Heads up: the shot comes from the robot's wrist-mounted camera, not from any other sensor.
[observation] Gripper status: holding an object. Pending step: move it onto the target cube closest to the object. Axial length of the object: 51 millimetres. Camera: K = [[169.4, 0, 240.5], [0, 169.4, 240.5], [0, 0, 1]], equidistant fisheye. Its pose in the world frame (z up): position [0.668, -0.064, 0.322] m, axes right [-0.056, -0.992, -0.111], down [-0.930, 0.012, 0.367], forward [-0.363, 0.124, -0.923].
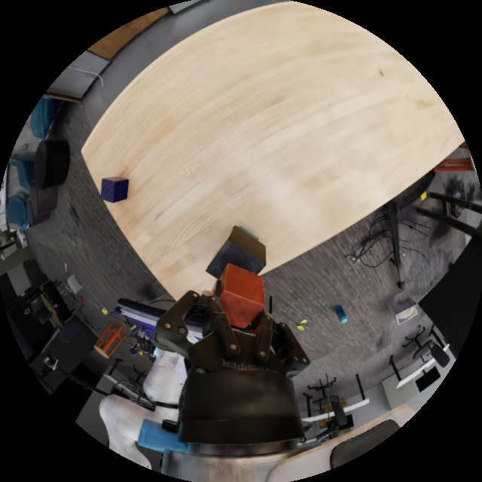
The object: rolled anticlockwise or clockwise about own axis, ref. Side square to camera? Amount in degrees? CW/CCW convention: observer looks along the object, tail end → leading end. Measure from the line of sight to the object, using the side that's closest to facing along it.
clockwise, 23.1°

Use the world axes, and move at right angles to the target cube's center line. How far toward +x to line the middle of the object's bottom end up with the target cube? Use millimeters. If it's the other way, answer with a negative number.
7.6

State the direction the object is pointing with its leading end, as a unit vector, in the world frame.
[0.08, 0.08, -0.99]

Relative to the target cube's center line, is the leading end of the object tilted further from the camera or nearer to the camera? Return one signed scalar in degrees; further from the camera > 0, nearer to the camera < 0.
-3.0

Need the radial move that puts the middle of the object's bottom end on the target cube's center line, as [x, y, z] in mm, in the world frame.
[7.6, 7.2, 0.0]

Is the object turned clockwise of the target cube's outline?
No.

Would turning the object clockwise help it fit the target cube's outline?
Yes.

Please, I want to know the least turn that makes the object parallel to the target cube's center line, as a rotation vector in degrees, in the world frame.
[-5, 4, 0]
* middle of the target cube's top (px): [234, 268]
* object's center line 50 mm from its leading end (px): [235, 311]
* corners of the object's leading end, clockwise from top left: [228, 262], [263, 276], [245, 300], [213, 288]
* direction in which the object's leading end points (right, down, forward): [0.03, -0.43, 0.90]
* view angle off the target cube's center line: 32.1°

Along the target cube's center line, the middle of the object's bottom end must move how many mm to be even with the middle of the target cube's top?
Unclear at this size: about 20 to 46 mm. A closer look would help.
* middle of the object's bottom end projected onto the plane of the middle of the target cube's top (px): [239, 273]
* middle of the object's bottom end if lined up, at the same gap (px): [231, 278]
